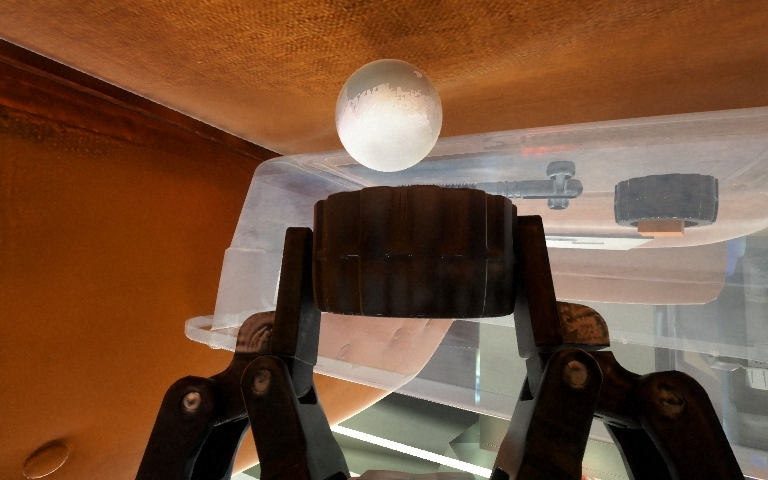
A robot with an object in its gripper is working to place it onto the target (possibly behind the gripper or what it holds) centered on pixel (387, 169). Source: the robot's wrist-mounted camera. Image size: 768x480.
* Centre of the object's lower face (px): [413, 209]
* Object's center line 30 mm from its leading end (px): [412, 306]
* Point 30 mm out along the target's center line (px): [385, 257]
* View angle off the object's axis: 78.1°
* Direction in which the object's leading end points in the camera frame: [0.02, -0.99, 0.13]
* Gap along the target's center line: 15.3 mm
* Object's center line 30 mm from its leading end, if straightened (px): [411, 306]
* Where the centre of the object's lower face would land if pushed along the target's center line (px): [414, 161]
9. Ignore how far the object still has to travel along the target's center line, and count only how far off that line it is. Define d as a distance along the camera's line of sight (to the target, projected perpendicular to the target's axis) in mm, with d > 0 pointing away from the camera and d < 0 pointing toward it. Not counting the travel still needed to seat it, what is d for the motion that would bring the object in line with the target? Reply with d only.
9.0
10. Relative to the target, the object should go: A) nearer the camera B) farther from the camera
B
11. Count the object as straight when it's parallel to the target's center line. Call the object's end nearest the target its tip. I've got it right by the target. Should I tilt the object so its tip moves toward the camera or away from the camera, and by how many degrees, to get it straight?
Tip toward the camera, 2.5°
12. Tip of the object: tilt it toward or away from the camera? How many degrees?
Toward, 2.5°
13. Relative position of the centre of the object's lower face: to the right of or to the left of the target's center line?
Right
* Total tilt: 2.6°
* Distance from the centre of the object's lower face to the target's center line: 12.5 mm
